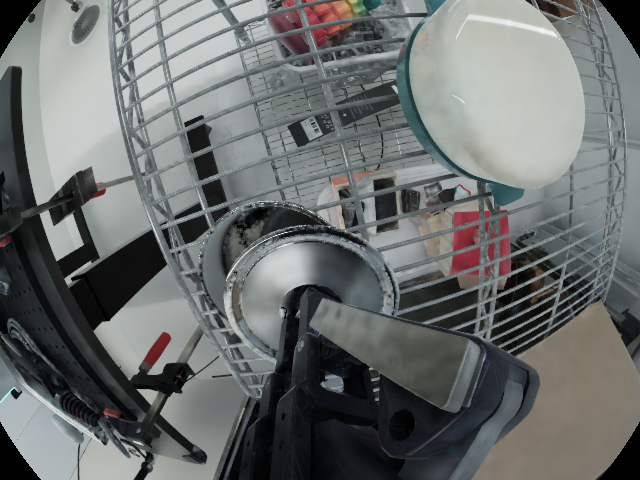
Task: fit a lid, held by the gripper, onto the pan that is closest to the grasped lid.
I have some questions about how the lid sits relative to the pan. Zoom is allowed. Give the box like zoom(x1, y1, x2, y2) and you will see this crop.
zoom(140, 40, 500, 400)
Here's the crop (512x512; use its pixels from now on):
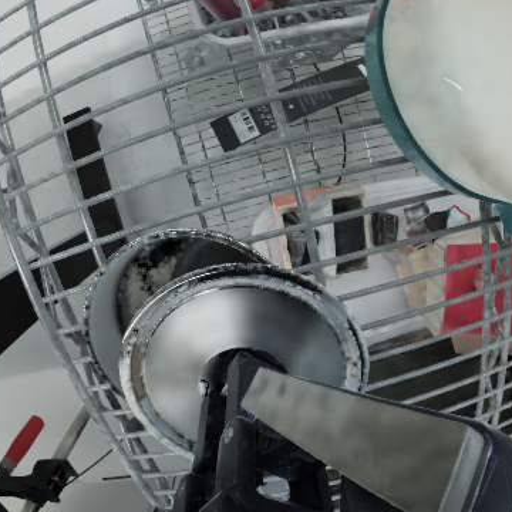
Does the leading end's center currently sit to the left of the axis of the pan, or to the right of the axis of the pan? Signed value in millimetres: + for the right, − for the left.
+24.3
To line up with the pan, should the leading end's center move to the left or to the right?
left
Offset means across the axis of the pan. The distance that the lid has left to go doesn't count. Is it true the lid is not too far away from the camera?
No
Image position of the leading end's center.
x=244, y=380
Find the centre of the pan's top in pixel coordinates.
x=189, y=344
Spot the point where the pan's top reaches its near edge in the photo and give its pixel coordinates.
x=204, y=230
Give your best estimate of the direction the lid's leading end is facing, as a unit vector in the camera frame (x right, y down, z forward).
[-0.03, -0.35, 0.94]
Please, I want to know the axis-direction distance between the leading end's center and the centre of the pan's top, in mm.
15.1 mm
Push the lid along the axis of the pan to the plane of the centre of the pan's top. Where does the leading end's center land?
x=244, y=360
